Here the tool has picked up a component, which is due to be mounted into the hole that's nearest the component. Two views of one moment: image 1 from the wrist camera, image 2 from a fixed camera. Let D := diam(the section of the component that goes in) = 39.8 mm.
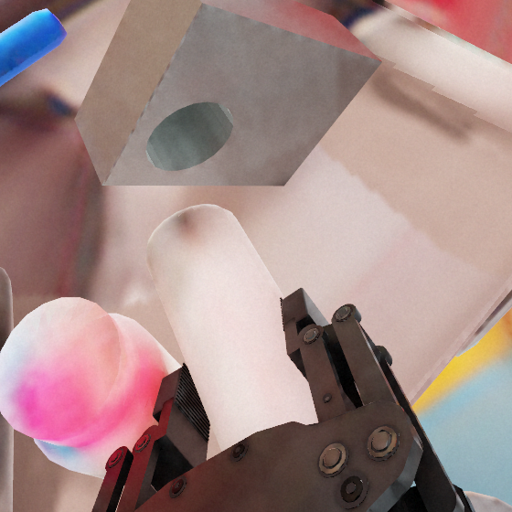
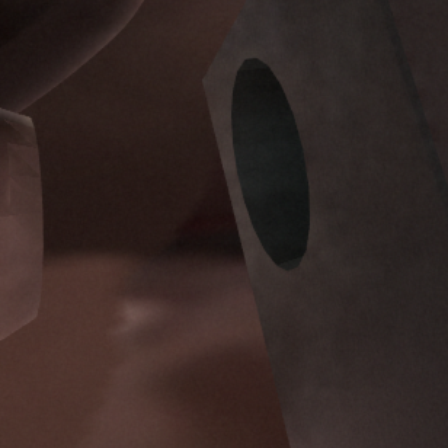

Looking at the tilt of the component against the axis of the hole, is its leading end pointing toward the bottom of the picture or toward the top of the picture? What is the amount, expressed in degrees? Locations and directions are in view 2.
Down, 6°
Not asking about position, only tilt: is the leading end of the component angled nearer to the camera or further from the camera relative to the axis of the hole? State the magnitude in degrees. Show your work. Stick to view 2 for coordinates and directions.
If it were straight, the component would be seen about 89° from end-on
It's seen about 85° from end-on
Its back end leans 89 - 85 = 4° nearer to the camera, so its leading end points further from the camera
Answer: Further, 4°
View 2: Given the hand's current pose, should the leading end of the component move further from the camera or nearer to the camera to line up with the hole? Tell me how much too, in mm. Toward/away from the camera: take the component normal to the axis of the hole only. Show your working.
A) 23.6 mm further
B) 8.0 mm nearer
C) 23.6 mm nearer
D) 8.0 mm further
View 2: leading end at (30, 215), hole at (266, 163)
View 1: leading end at (189, 235), hole at (191, 138)
Let g be the gap along the axis, d the offset away from view 2's camera, and s the offset downward in view 2
s ≈ -0.3 mm
In view 2 it looks 39.0 mm out along the axis: 0.96 g + 0.29 d = 39.0
In view 1 it looks -20.9 mm across the axis (right is positive): -0.88 d + 0.48 s = -20.9
Solving: g = 33.5 mm, d = 23.6 mm
Answer: C
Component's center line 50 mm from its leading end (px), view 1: (245, 346)
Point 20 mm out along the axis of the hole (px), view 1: (211, 171)
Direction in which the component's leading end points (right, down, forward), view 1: [-0.44, -0.60, 0.67]
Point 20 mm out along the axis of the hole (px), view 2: (141, 191)
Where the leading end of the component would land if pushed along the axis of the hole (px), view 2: (232, 169)
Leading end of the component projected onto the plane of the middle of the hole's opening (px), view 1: (158, 175)
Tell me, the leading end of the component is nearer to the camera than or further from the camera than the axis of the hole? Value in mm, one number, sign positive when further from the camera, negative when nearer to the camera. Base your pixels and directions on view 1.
12.3
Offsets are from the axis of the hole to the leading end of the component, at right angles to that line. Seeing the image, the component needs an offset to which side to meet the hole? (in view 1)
The right
